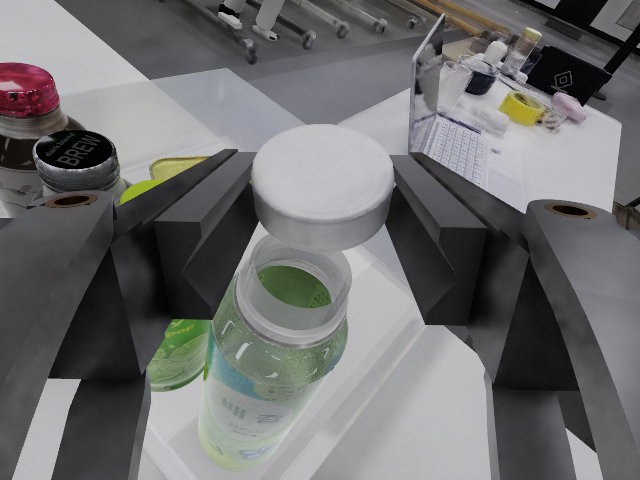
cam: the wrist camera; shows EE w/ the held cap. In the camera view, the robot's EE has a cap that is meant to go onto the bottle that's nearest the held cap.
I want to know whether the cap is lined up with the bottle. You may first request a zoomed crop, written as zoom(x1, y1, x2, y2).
zoom(190, 120, 440, 370)
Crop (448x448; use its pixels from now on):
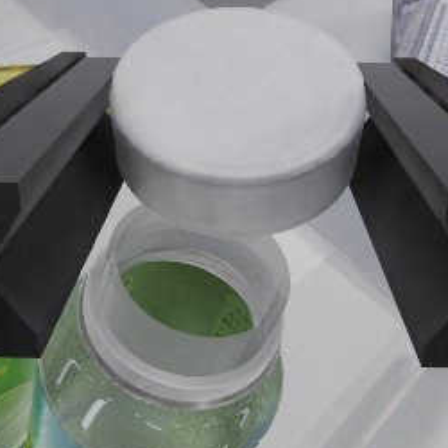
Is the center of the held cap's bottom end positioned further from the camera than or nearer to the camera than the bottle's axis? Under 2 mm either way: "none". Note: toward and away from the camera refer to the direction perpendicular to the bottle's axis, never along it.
further
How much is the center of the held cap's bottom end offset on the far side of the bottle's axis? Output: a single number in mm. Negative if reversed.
8
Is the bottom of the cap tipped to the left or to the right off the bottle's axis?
right
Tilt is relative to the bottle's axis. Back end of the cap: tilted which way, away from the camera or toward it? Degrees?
Toward the camera, 10°
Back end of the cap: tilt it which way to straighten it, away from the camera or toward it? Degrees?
Away from the camera, 10°
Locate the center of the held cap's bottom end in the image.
(236, 140)
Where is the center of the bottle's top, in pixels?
(201, 262)
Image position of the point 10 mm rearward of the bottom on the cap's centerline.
(238, 96)
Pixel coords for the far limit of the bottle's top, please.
(224, 201)
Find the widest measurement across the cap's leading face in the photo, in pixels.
241 px
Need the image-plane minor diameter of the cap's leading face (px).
177 px
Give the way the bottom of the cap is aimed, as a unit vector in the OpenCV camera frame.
[-0.01, 0.60, 0.80]
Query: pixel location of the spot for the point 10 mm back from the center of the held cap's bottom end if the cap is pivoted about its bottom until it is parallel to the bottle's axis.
(253, 93)
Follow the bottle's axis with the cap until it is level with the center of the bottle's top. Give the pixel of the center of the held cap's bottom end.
(204, 228)
